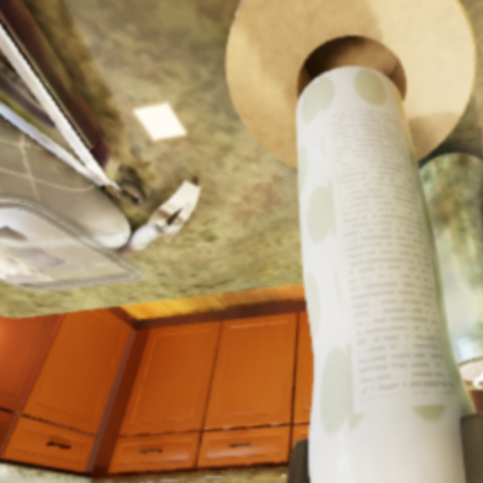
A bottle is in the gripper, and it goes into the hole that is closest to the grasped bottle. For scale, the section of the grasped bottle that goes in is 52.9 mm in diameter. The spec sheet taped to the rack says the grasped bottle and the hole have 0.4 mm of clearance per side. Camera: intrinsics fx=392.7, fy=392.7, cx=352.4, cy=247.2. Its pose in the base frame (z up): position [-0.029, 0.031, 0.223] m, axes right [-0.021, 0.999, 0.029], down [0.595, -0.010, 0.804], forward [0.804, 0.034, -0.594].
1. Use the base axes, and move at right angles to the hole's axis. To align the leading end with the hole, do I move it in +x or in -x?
-x
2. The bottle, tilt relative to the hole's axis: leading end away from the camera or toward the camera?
toward
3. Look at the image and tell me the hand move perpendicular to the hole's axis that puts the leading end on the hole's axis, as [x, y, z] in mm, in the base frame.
[-7.9, 1.2, 0.0]
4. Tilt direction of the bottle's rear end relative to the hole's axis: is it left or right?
right
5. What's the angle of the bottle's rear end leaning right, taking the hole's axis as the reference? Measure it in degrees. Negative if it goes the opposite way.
3
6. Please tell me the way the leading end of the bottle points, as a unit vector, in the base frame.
[-0.09, -0.07, -0.99]
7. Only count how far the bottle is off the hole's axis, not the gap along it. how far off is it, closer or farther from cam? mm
farther, 7.8 mm
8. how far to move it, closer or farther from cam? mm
closer, 7.8 mm
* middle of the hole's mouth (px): (352, 91)
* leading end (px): (349, 111)
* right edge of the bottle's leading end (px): (401, 107)
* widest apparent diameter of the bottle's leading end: 104 px
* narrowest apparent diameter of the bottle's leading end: 85 px
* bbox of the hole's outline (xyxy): [297, 35, 406, 136]
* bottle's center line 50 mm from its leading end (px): (359, 189)
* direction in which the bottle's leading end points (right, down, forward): [-0.09, -0.85, 0.52]
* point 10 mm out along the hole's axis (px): (352, 103)
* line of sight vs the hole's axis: 32 deg
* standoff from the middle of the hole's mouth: 5.1 mm
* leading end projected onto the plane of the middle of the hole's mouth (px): (349, 105)
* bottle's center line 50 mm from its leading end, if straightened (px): (352, 182)
